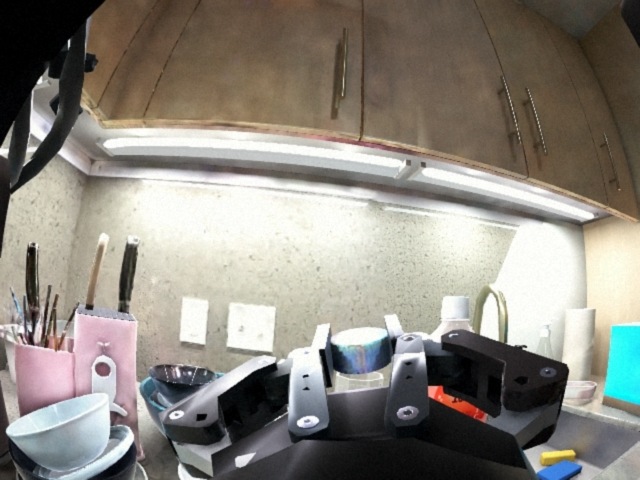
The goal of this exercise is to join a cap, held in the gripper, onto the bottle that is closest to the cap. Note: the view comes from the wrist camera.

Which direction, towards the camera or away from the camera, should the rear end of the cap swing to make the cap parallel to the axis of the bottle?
Away
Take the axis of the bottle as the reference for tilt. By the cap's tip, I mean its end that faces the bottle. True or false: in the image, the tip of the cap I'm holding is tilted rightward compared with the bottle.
True
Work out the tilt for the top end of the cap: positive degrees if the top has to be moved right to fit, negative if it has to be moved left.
+11°
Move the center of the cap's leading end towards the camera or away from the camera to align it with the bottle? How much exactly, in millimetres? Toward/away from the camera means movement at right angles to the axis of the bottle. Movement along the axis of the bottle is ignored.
Unclear from this view: probably between 6.0 mm towards and 5.0 mm away. A closer look or another angle would help.
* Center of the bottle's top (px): (359, 374)
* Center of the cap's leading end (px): (361, 362)
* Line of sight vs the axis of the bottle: 76°
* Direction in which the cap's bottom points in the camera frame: [0.14, 0.99, -0.04]
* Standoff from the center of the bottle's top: 8.2 mm
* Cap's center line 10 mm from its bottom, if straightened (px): (363, 344)
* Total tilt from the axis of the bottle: 15°
